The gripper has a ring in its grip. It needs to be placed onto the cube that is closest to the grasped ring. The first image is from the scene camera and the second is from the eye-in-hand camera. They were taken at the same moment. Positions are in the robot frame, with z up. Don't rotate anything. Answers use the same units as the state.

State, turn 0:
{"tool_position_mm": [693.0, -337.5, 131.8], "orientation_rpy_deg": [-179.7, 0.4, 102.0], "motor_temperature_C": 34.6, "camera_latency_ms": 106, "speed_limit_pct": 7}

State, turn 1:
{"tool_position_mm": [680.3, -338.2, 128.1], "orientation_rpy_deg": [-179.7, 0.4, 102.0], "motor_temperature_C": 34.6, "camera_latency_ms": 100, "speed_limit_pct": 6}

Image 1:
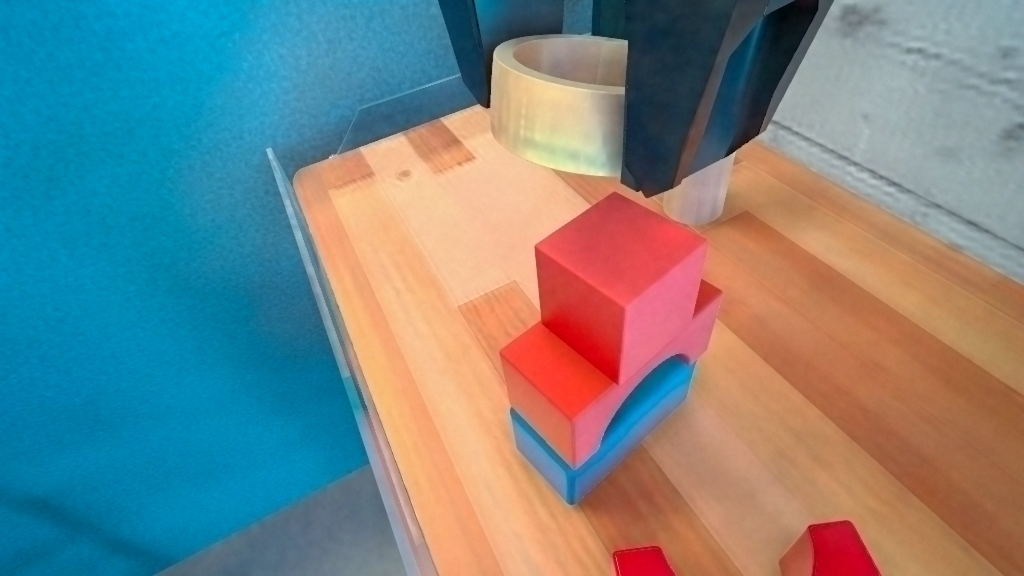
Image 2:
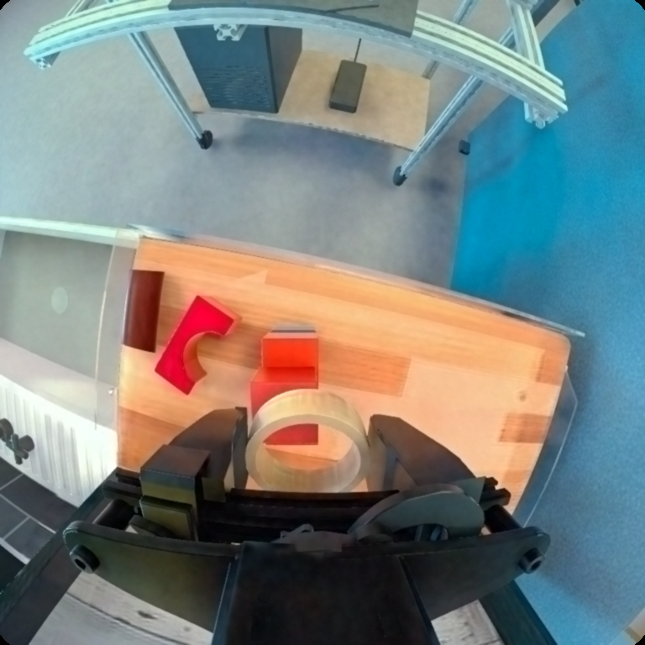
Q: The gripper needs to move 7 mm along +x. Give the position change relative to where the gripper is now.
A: [7.0, 0.0, 0.0]
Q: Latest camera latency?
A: 100 ms
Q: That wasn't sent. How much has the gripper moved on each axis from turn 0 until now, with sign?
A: [-12.7, -0.7, -3.7]
